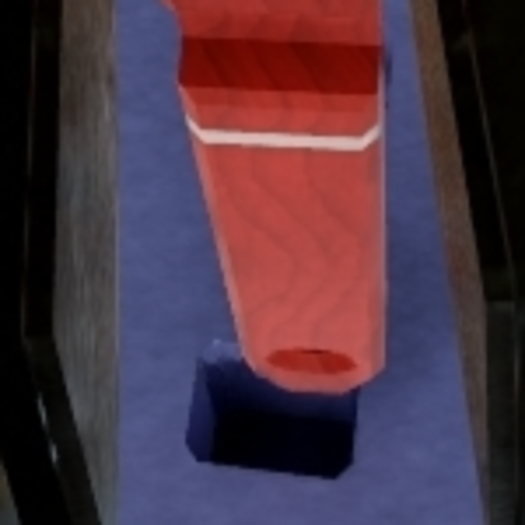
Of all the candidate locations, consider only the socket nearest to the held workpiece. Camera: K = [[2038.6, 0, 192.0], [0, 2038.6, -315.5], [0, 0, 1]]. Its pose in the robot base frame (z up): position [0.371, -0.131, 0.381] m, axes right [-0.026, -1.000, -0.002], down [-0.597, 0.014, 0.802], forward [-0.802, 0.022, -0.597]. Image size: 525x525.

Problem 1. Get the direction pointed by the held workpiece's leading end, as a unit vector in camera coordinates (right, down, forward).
[0.08, 0.54, 0.84]

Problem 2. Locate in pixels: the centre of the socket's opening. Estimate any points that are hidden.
x=273, y=408

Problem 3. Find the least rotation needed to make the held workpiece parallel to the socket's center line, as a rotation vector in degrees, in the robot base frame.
[0, 4, 0]

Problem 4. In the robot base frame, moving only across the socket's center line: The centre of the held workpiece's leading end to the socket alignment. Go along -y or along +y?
+y

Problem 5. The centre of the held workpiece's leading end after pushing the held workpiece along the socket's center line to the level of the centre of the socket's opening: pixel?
x=319, y=356

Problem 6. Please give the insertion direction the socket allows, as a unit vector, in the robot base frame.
[-1.00, -0.07, 0.00]

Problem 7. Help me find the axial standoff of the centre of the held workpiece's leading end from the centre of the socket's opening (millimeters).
3.3 mm

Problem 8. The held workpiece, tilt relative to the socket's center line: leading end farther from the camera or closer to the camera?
Farther

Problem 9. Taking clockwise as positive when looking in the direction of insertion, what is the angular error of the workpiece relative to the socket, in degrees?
-3.4°

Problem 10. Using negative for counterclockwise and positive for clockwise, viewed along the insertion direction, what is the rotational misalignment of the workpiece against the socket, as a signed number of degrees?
-3.4°

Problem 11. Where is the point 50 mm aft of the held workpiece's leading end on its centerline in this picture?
x=303, y=230

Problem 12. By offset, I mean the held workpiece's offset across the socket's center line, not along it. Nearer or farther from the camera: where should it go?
nearer

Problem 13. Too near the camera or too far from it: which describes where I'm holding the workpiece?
Too far from it.

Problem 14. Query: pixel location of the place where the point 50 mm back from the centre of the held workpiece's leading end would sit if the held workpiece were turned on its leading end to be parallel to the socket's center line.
x=299, y=201

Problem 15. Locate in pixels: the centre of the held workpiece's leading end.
x=318, y=348

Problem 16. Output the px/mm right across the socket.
7.5
